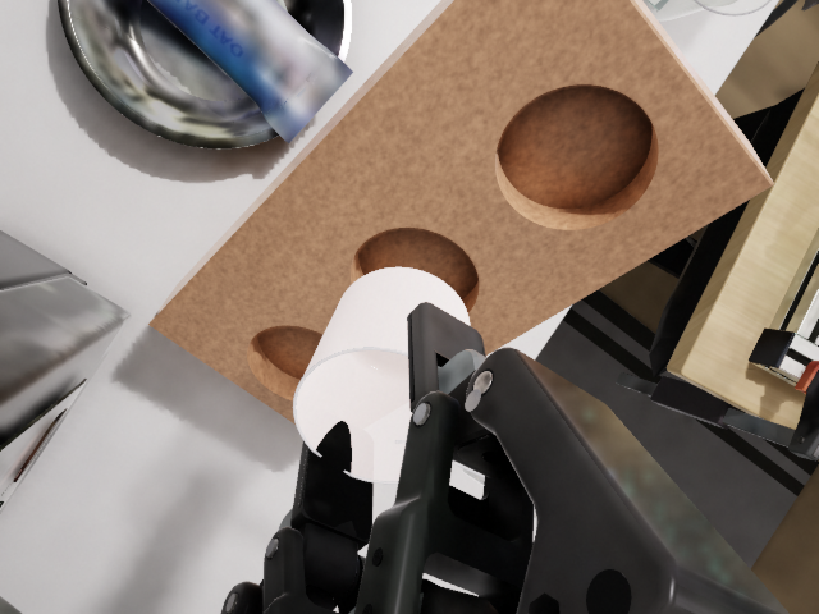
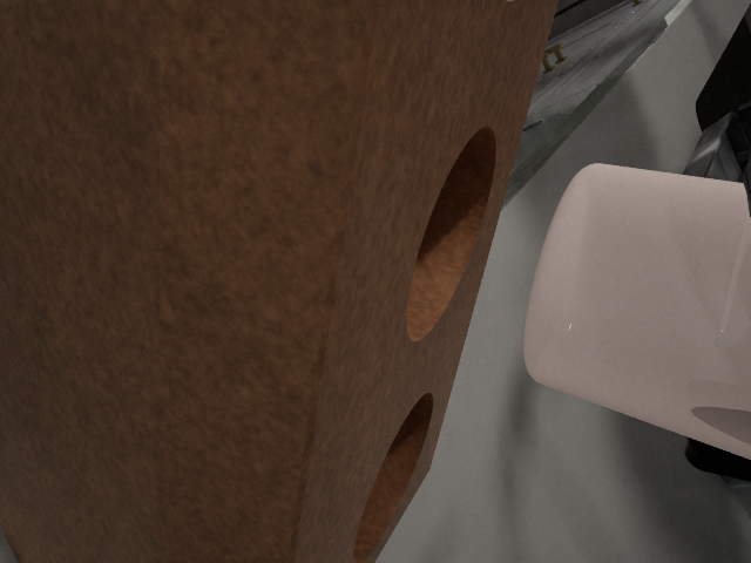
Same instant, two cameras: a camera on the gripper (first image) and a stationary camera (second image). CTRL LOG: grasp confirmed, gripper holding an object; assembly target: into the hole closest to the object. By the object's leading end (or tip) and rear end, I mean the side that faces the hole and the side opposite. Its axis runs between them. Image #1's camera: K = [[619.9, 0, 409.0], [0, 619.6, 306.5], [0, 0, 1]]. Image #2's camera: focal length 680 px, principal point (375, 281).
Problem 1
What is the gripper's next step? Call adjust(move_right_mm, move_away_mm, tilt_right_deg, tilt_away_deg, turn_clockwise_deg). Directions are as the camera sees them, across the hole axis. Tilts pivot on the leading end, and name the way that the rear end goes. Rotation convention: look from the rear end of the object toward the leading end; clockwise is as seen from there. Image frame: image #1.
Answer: adjust(0.1, 0.4, -1, 8, 0)
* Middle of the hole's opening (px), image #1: (413, 282)
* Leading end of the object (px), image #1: (403, 322)
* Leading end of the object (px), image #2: (556, 271)
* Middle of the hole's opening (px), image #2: (454, 237)
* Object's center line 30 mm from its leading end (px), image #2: (721, 312)
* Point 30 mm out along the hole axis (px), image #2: (596, 286)
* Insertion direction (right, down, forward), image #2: [-0.89, -0.34, 0.31]
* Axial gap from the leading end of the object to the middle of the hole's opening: 22.0 mm
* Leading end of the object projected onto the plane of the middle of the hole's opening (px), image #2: (454, 236)
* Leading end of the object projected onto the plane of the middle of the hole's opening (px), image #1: (413, 282)
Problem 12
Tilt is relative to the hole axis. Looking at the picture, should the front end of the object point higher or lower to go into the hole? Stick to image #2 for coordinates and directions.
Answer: higher
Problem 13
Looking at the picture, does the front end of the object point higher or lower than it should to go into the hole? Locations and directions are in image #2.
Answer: lower
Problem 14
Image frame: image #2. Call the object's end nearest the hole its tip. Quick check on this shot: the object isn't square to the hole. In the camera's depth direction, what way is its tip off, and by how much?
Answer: Away from the camera, 7°
